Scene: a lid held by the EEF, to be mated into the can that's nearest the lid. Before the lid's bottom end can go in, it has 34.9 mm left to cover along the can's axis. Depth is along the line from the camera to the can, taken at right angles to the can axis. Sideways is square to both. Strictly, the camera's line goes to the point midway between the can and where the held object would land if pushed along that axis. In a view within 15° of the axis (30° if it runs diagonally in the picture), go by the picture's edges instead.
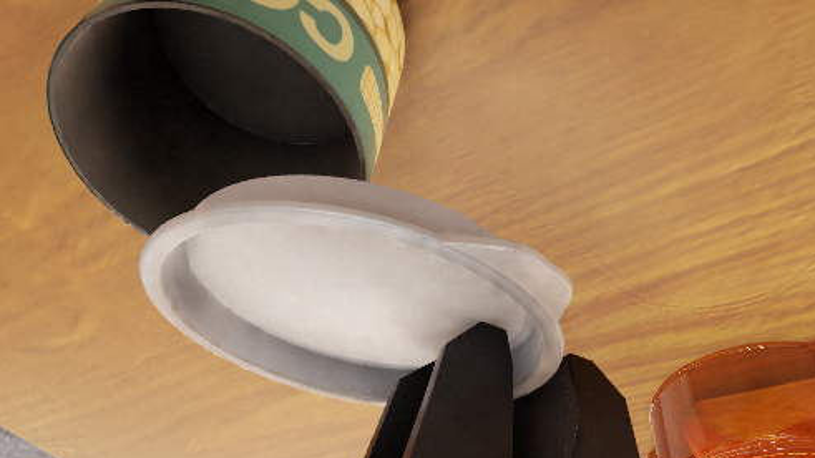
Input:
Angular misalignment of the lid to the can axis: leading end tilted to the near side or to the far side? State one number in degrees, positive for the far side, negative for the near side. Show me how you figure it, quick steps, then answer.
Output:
If it were straight, the lid would be seen about 48° from end-on
It's seen about 62° from end-on
Its tail end leans 62 - 48 = 14° to the far side, so its leading end points to the near side
Answer: -14
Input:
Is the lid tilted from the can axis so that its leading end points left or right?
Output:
left
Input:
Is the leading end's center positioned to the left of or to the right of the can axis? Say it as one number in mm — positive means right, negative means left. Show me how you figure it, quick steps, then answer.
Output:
Leading end at (364, 288), can at (211, 156)
Gap along the axis ≈ 34.9 mm
Pushed straight in, it lands at (395, 162)
Its miss has a component of 173.4 px right
Scale that way ≈ 5.11 px/mm
Offset = 173.4 / 5.11 = 33.9 mm
Answer: 33.9
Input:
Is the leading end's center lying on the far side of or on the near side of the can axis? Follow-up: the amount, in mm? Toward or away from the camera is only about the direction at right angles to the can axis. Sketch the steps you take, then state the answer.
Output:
Leading end at (364, 288), can at (211, 156)
Gap along the axis ≈ 34.9 mm
Pushed straight in, it lands at (395, 162)
Its miss has a component of 67.8 px to the near side
Scale that way ≈ 3.82 px/mm
Offset = 67.8 / 3.82 = 17.7 mm
Answer: 17.7 mm to the near side
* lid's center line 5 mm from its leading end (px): (357, 314)
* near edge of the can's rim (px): (247, 27)
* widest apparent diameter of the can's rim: 330 px
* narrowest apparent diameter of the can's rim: 227 px
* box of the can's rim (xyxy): [54, 8, 361, 264]
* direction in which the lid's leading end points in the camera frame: [0.15, -0.87, 0.47]
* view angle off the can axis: 43°
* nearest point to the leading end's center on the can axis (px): (144, 277)
